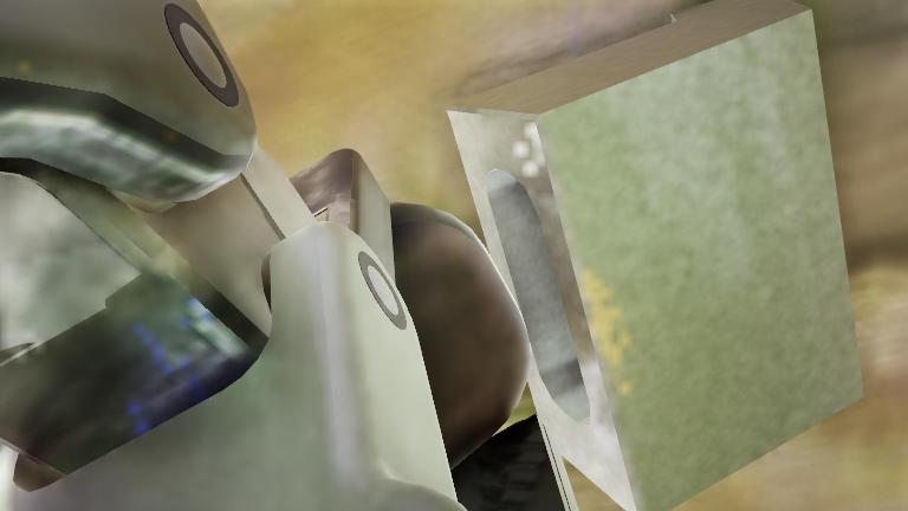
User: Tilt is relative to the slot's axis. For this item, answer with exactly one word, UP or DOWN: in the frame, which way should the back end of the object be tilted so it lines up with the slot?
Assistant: UP

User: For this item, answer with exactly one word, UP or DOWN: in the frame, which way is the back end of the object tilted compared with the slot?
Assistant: DOWN

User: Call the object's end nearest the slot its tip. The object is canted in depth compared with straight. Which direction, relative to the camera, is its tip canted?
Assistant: Toward the camera

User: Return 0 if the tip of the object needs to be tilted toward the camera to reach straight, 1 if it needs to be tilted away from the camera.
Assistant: 1

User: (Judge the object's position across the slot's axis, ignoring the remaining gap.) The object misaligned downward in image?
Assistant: No

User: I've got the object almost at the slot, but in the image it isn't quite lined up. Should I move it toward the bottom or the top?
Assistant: bottom
